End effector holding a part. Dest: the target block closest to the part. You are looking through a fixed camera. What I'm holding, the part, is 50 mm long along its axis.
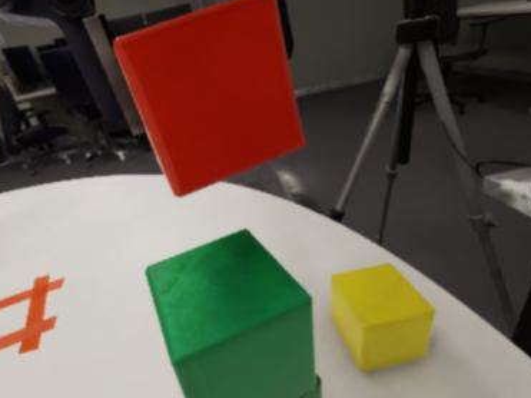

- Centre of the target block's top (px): (217,279)
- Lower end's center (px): (223,158)
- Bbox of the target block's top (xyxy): [143, 226, 314, 364]
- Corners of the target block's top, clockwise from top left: (143,266), (246,226), (314,296), (171,364)
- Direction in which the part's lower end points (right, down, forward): [0.30, 0.88, 0.38]
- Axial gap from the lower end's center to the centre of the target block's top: 3.55 cm
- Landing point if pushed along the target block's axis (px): (236,229)
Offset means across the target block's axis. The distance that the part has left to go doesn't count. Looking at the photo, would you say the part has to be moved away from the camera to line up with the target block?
No
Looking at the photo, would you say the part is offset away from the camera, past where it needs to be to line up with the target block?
Yes
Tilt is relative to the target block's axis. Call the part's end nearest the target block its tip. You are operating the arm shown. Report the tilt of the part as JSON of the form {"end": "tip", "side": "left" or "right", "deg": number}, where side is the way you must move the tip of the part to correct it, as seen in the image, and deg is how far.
{"end": "tip", "side": "left", "deg": 7}
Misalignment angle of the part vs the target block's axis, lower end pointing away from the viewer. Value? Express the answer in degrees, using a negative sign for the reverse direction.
-4
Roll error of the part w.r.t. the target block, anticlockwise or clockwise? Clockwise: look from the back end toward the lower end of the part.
Clockwise
